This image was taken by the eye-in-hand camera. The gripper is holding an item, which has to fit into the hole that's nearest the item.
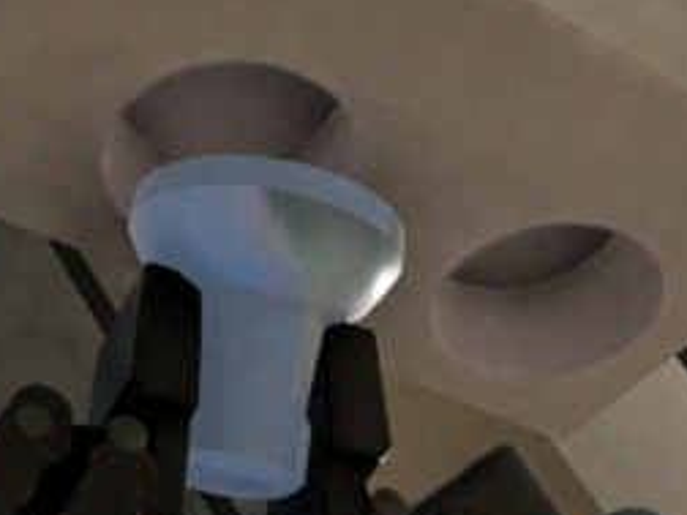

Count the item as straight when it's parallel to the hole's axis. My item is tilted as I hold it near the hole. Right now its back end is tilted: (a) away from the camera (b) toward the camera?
a
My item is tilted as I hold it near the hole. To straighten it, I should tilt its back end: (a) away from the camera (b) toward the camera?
b
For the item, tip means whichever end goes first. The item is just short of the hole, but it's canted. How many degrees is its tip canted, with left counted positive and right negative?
-12°
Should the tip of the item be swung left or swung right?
It should be swung left.
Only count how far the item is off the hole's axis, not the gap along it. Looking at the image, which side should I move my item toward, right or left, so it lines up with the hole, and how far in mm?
Left, 4.5 mm
